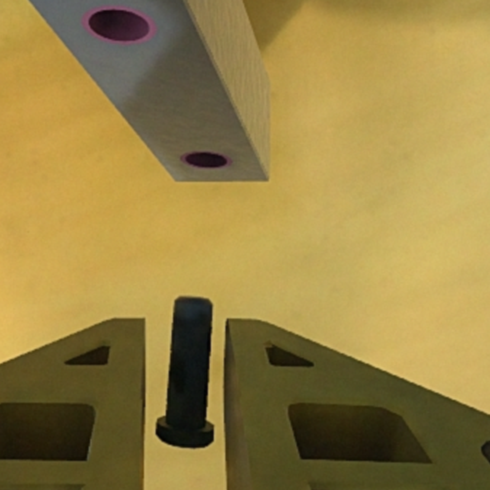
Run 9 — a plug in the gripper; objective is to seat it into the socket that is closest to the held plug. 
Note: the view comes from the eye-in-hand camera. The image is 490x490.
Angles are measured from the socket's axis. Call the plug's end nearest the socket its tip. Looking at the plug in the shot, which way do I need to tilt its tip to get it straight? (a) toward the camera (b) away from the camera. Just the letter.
b
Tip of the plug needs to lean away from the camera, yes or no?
Yes
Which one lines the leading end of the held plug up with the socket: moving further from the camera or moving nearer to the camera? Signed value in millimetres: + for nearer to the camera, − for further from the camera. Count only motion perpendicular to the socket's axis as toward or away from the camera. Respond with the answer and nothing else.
-4.4
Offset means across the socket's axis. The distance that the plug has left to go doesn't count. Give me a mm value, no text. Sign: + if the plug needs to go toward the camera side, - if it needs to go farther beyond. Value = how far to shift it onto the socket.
-4.4
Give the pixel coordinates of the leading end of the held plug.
(194, 297)
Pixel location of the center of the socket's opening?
(206, 160)
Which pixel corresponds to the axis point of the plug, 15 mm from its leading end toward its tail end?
(185, 424)
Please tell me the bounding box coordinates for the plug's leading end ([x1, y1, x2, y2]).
[174, 294, 213, 300]
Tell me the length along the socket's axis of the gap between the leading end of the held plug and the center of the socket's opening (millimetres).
20.5 mm
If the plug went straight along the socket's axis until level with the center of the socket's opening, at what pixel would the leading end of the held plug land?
(203, 149)
